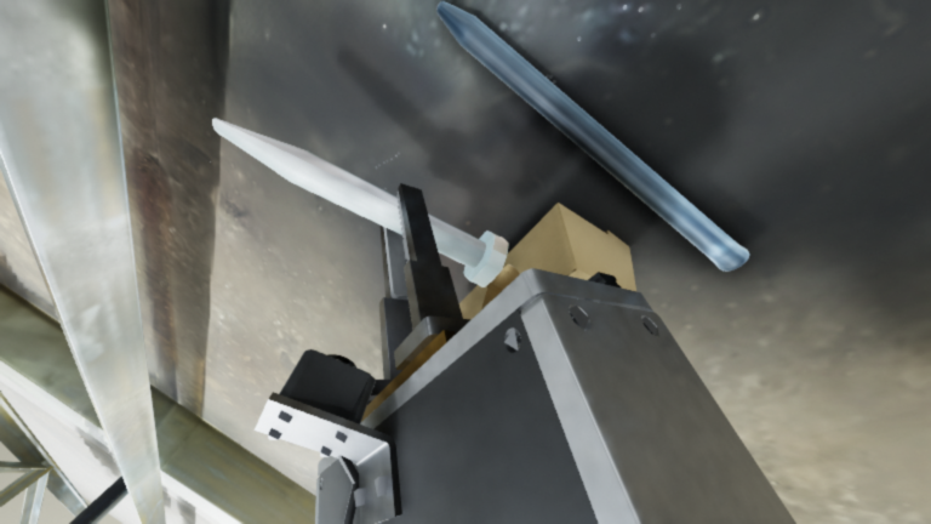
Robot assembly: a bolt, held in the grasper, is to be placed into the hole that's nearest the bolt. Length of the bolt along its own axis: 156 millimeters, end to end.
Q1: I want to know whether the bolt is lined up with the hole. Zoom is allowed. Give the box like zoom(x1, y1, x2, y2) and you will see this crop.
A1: zoom(300, 100, 640, 440)
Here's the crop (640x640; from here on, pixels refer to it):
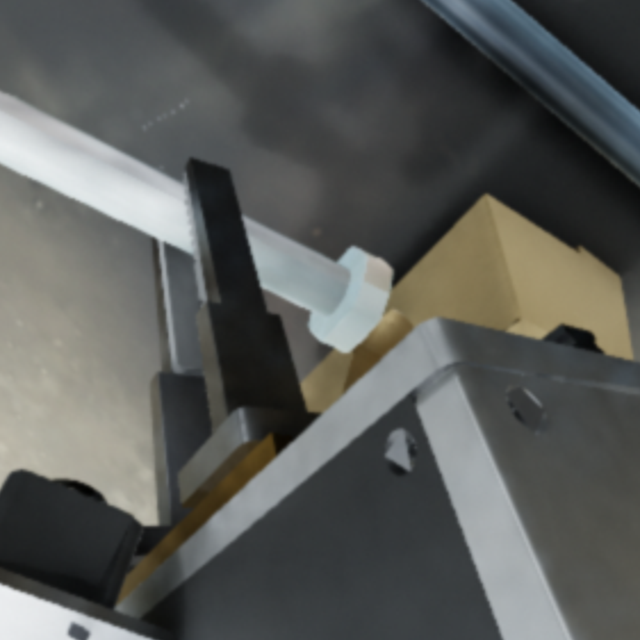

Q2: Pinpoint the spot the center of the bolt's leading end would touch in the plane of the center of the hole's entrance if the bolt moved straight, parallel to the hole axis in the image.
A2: (396, 323)

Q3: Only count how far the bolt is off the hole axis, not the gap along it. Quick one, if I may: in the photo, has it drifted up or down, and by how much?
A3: Up, 15.2 mm

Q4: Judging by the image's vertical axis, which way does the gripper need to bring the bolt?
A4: Down

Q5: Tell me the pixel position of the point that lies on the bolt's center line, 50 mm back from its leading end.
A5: (230, 240)

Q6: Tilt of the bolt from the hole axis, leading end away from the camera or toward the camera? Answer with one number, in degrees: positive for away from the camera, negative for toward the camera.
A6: 1

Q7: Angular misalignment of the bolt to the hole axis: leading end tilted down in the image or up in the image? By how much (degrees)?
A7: Up, 1 degree

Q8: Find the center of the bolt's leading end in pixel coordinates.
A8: (366, 307)

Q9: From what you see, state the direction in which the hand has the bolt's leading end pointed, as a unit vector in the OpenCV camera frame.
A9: [0.85, 0.41, 0.33]

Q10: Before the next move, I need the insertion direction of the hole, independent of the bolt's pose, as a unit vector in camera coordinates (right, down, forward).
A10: [0.85, 0.43, 0.32]

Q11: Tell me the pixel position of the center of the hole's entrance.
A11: (375, 363)
